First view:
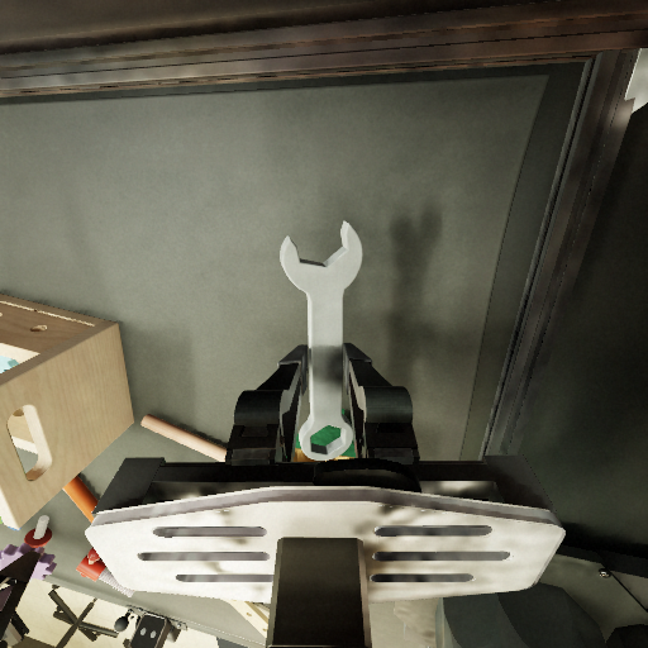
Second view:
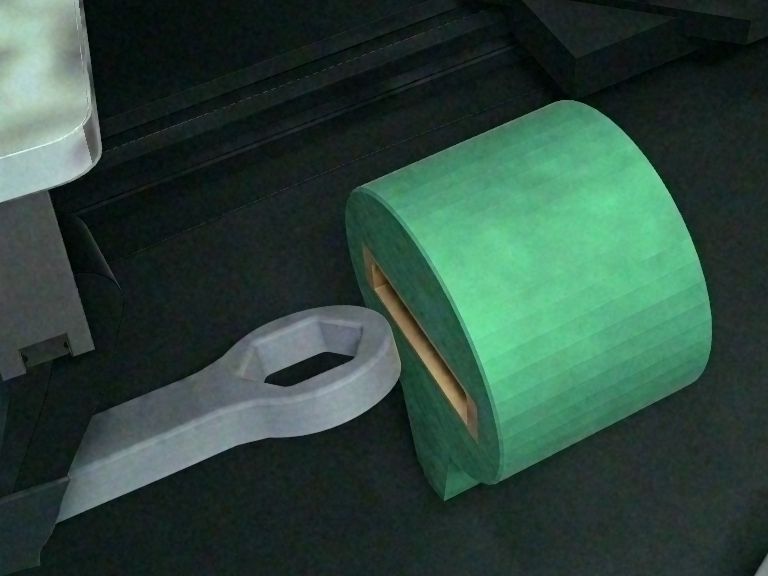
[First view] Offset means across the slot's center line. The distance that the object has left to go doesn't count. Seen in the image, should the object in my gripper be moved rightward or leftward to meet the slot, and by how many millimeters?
Leftward, 5 mm

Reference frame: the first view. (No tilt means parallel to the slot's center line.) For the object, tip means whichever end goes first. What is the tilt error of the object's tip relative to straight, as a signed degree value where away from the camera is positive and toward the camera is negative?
+2°

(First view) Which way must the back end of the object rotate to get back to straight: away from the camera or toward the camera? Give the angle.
Away from the camera, 2°

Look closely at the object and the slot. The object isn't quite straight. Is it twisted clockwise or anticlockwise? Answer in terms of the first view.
anticlockwise

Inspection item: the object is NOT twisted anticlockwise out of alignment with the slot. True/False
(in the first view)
False

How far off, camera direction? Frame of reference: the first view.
1 mm too close to the camera.

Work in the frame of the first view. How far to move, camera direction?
1 mm away from the camera.

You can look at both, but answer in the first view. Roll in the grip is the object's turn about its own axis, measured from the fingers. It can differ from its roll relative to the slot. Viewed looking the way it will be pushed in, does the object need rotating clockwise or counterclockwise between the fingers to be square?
clockwise

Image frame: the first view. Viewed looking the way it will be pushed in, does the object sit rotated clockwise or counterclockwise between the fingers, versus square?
counterclockwise

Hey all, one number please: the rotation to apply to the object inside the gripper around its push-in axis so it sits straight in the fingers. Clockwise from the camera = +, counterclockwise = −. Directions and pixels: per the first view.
15°
